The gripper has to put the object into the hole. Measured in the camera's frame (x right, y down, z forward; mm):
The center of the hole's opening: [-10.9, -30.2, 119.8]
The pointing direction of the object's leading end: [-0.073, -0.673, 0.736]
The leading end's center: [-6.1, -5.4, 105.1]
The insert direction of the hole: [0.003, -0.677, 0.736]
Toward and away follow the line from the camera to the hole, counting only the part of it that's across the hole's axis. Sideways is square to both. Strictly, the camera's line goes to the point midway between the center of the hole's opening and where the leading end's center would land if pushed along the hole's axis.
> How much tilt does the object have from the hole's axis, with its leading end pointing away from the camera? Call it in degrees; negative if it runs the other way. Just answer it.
1
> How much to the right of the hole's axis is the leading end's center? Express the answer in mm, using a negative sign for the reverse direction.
6.0
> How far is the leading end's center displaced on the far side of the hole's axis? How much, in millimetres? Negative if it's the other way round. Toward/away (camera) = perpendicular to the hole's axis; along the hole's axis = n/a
7.5
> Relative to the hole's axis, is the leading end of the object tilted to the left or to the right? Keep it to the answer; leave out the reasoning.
Left
